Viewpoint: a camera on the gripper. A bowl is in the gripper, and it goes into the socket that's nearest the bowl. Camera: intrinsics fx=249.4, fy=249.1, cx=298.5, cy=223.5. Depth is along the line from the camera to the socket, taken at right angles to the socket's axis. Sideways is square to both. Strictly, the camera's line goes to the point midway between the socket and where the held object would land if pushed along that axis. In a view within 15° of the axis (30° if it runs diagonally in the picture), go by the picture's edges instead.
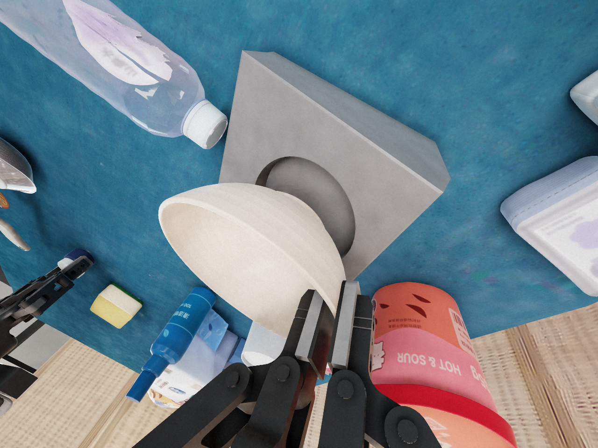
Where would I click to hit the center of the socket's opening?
[297, 215]
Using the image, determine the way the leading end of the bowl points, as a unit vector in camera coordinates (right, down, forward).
[0.50, -0.65, 0.58]
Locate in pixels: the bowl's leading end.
[289, 223]
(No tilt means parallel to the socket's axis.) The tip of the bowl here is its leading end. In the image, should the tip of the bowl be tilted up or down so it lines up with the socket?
down
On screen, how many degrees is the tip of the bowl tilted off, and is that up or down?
13.6°, up
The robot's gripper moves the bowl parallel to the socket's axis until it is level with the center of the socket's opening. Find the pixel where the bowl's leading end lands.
[298, 217]
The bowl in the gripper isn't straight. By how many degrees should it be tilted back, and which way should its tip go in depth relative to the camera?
7.6°, tip away from the camera
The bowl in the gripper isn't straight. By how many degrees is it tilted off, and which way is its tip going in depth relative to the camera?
7.6°, tip toward the camera
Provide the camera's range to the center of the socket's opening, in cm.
17.8 cm
